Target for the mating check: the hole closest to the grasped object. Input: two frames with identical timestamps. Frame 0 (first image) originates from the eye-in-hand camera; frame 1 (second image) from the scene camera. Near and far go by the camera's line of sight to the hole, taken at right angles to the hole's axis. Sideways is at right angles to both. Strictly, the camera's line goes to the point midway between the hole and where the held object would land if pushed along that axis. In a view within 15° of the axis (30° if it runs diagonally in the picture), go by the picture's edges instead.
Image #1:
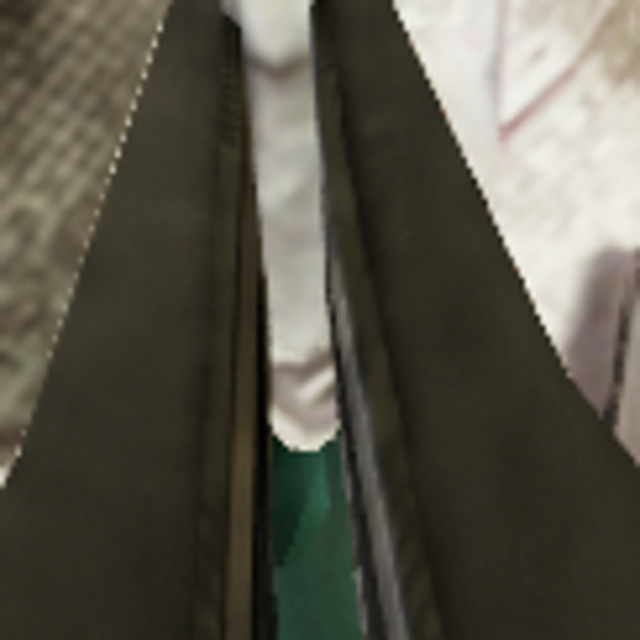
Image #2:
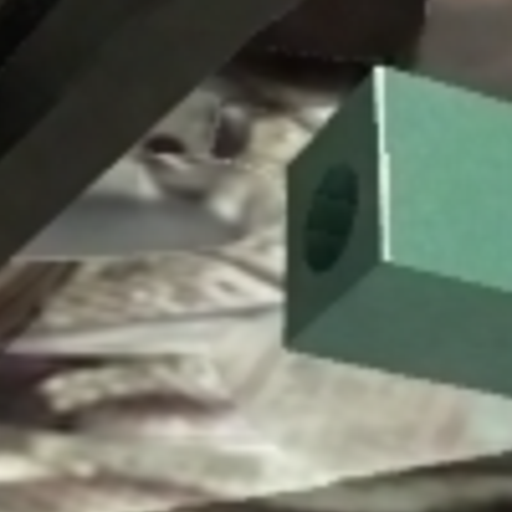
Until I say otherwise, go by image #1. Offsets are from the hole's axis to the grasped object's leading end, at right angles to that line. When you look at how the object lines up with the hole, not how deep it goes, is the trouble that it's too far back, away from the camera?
Yes
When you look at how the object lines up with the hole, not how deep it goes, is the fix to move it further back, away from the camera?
No
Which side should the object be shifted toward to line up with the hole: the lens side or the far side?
the lens side
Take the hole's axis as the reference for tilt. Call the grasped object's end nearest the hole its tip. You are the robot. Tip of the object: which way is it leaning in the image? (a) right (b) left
a
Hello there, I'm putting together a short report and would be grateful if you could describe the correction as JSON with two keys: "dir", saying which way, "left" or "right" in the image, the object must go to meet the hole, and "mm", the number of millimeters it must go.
{"dir": "left", "mm": 2}
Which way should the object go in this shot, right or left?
It should go left.
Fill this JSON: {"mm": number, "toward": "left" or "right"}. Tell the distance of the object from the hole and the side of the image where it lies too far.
{"mm": 2, "toward": "right"}
